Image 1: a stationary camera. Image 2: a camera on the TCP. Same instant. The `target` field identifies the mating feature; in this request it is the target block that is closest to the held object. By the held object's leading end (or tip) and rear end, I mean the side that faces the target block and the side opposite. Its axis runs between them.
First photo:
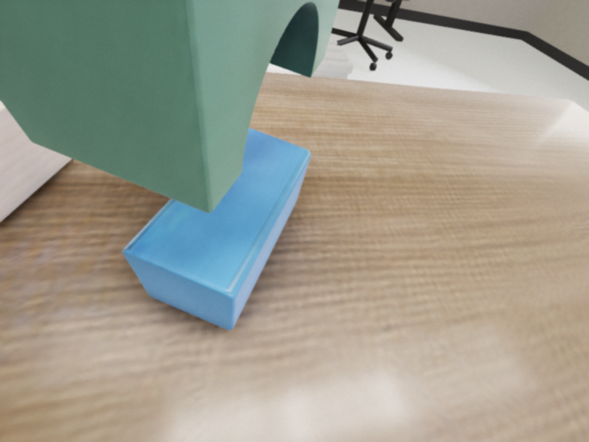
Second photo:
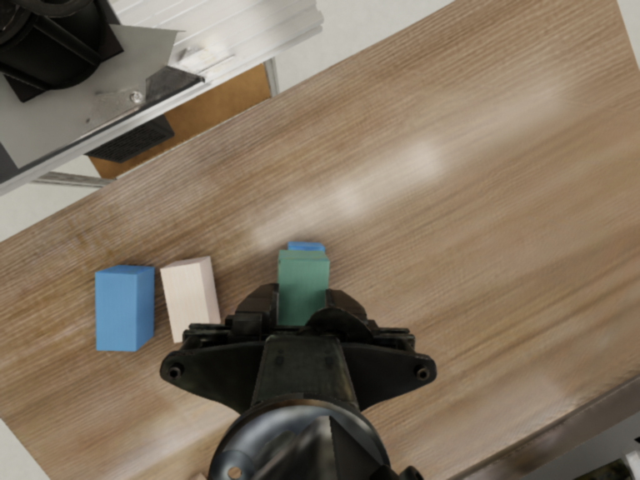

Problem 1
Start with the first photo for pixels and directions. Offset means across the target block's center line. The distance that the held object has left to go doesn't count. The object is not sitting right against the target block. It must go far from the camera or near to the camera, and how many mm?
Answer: Near to the camera, by 3.1 mm.

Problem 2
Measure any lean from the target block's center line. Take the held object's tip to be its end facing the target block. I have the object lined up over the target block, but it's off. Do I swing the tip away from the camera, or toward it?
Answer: Toward the camera.

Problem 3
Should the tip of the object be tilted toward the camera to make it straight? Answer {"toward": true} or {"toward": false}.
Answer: {"toward": true}

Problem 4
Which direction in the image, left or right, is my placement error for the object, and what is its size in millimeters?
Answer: Left, 3.2 mm
